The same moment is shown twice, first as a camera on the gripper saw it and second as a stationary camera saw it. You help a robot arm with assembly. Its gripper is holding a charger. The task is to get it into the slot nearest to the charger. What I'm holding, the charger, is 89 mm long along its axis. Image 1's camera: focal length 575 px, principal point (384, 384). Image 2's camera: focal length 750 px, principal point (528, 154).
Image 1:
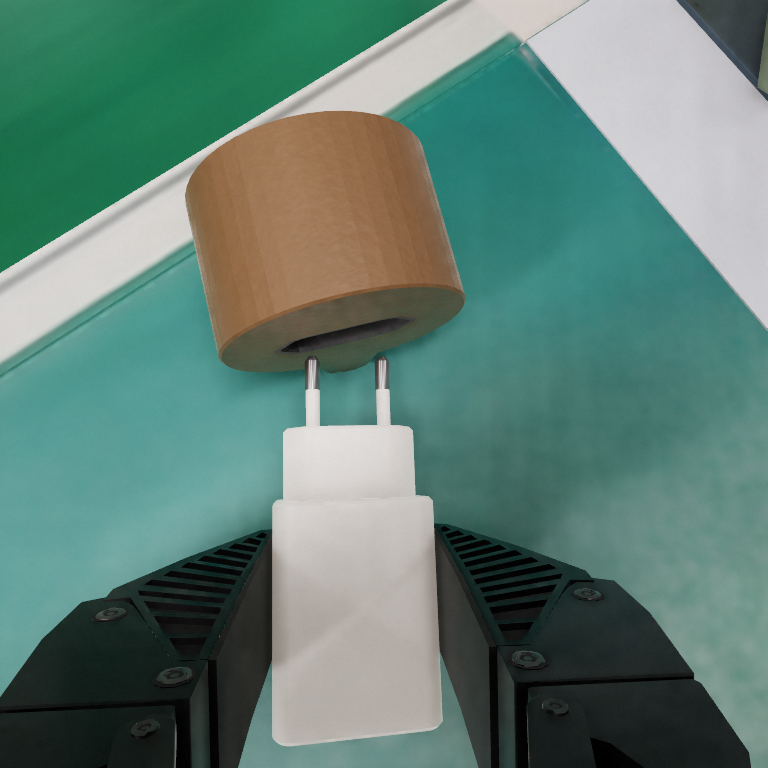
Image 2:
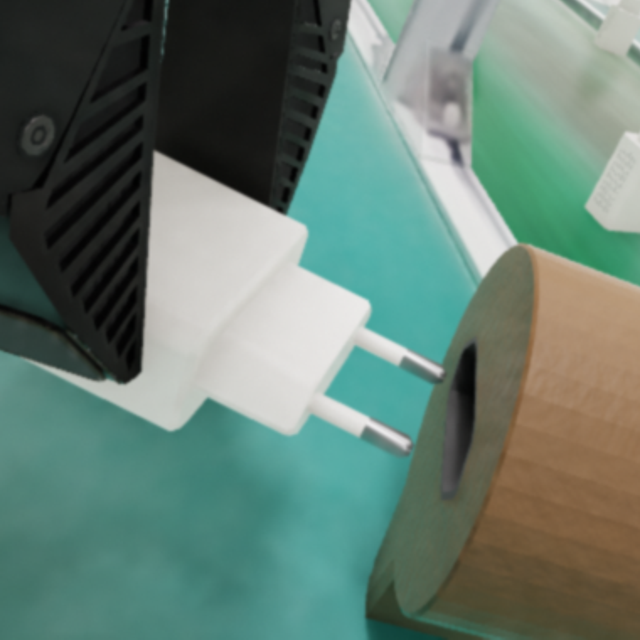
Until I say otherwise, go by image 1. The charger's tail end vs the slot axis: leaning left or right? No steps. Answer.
left

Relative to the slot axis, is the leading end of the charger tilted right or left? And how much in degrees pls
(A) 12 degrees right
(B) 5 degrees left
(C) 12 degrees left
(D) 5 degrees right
A

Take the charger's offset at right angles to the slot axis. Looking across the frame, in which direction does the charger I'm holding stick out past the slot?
To the left.

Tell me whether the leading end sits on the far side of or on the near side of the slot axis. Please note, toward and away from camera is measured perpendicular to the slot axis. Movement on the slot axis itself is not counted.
far side

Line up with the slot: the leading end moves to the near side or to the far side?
near side

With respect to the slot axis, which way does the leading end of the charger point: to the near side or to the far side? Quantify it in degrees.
0 degrees
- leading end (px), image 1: (347, 356)
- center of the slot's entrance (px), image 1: (345, 335)
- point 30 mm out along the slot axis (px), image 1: (373, 446)
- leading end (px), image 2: (428, 412)
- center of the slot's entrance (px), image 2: (459, 411)
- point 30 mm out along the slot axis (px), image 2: (300, 360)
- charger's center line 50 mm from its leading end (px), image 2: (185, 291)
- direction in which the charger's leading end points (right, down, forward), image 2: [0.90, 0.44, 0.00]
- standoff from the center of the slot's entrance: 5 mm
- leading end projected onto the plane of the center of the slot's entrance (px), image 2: (453, 420)
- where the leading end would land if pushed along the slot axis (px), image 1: (343, 339)

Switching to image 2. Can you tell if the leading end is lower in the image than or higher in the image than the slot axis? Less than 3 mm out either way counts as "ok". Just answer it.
ok

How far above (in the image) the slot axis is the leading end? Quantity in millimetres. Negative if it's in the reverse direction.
-2
